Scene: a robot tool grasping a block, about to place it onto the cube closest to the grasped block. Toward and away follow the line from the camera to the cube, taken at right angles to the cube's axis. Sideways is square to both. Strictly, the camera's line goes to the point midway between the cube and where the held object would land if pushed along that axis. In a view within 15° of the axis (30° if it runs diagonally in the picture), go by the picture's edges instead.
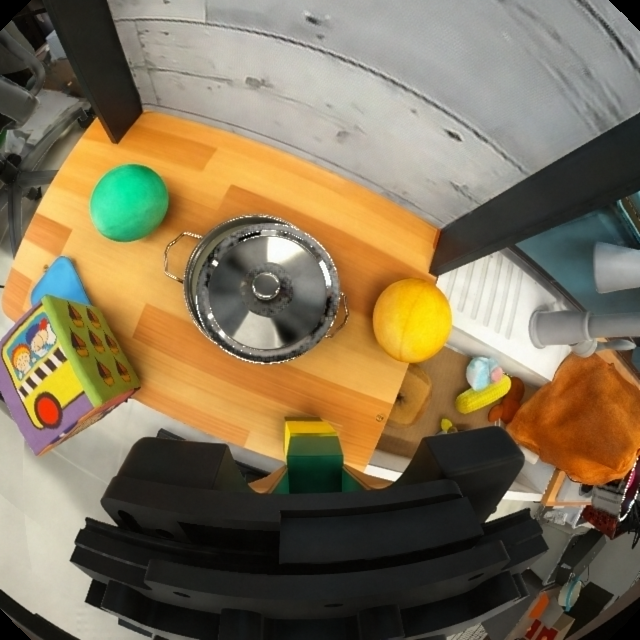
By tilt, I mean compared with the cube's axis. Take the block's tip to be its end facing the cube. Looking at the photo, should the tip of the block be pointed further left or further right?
It should be pointed further left.

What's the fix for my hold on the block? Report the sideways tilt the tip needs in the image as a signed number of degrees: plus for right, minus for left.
-9°

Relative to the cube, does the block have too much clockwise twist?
No.
